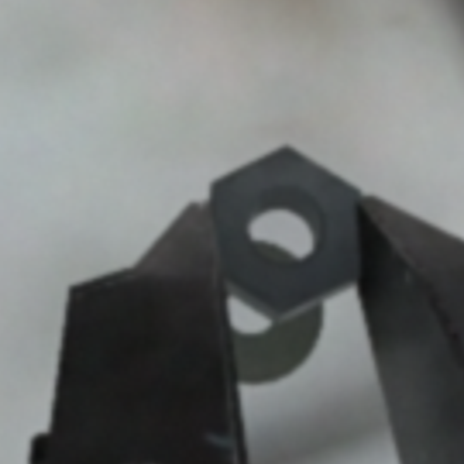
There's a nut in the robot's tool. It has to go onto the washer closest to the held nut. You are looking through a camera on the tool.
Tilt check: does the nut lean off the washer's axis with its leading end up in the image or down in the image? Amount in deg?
up, 4°

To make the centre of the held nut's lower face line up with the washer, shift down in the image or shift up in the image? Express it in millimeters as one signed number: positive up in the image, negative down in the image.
-5

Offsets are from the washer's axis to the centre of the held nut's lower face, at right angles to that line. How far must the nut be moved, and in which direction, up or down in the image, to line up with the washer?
5 mm down
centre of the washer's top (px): (250, 308)
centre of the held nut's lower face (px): (279, 243)
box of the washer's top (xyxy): [177, 238, 324, 382]
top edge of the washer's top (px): (247, 237)
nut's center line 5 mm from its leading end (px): (282, 233)
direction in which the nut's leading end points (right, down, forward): [0.06, 0.30, 0.95]
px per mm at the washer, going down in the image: 9.1
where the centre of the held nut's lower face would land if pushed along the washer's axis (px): (273, 262)
